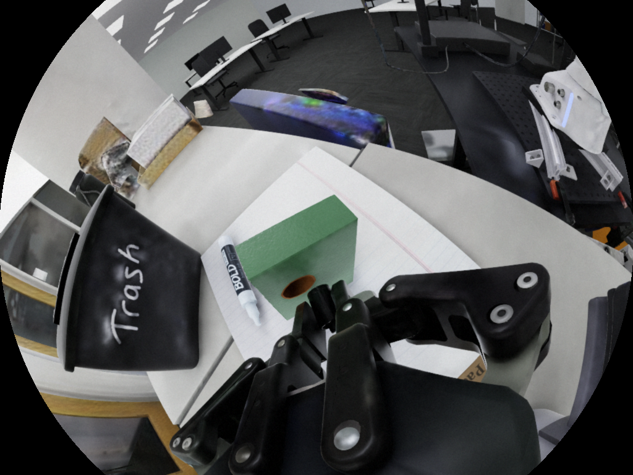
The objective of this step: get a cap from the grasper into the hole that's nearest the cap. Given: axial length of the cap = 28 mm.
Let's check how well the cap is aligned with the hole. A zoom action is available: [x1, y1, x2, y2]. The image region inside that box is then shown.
[270, 230, 370, 330]
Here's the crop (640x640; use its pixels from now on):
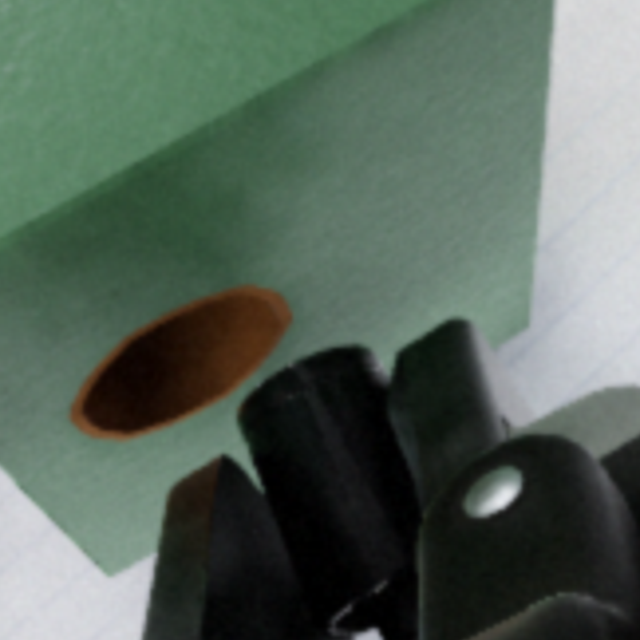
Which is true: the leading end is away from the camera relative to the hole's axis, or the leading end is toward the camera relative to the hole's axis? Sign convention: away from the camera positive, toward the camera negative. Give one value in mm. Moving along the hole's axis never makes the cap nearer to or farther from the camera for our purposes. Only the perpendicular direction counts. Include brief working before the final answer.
Leading end at [305, 387], hole at [183, 367]
Gap along the axis ≈ 8.7 mm
Pushed straight in, it lands at [260, 318]
Its miss has a component of 0.5 px toward the camera
Scale that way ≈ 4.18 px/mm
Offset = 0.5 / 4.18 = 0.1 mm
Answer: -0.1
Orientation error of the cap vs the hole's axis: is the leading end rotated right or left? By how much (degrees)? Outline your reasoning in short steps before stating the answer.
Leading end at [305, 387]
20 mm back along its center line: [400, 566]
If it were straight, that would be at [418, 555]
The difference has a component of 21.0 px left
At about 11.03 px/mm, that's 21.0 / 11.03 = 1.9 mm
Its back end leans asin(1.9 / 20) = 5° that way, so its leading end points right
Answer: right, 5 degrees
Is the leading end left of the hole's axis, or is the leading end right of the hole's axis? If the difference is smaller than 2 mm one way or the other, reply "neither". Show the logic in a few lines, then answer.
Leading end at [305, 387], hole at [183, 367]
Gap along the axis ≈ 8.7 mm
Pushed straight in, it lands at [260, 318]
Its miss has a component of 91.3 px right
Scale that way ≈ 10.13 px/mm
Offset = 91.3 / 10.13 = 9.0 mm
Answer: right
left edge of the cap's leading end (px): [235, 422]
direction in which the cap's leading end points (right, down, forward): [-0.42, -0.71, 0.56]
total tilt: 5 degrees
